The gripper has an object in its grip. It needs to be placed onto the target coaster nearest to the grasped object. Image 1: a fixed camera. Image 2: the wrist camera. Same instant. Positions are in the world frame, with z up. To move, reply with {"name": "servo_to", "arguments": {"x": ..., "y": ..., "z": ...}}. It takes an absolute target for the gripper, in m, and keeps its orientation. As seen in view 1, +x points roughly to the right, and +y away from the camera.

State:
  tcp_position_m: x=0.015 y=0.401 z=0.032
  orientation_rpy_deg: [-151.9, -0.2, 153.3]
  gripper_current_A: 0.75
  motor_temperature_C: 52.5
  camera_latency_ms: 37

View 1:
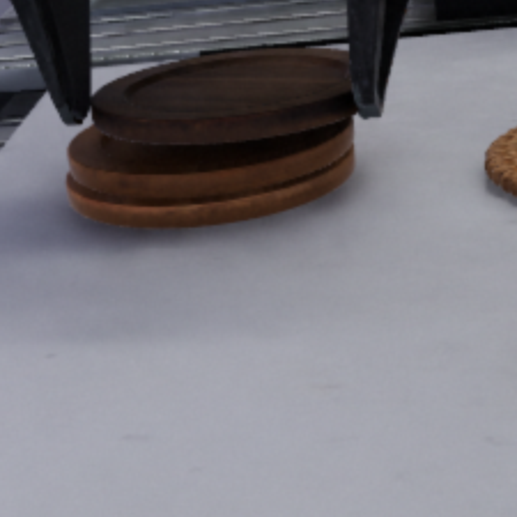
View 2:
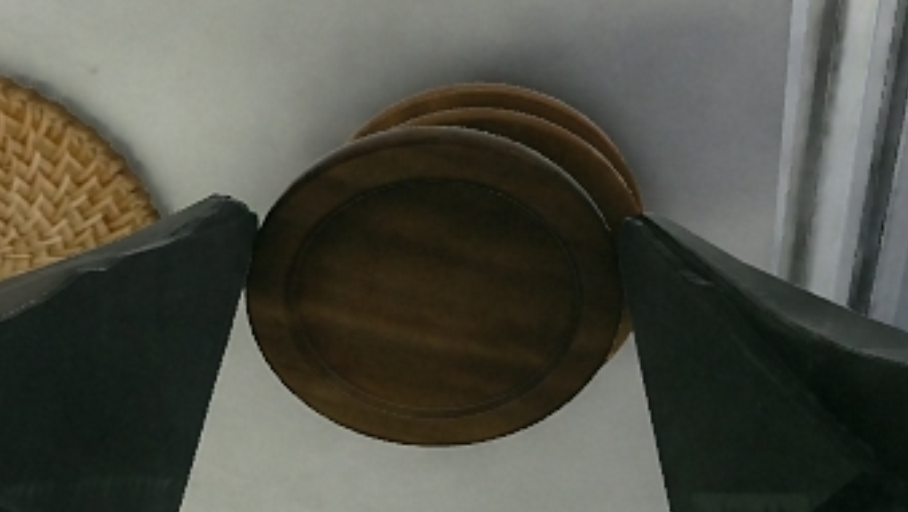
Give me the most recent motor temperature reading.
52.5 C
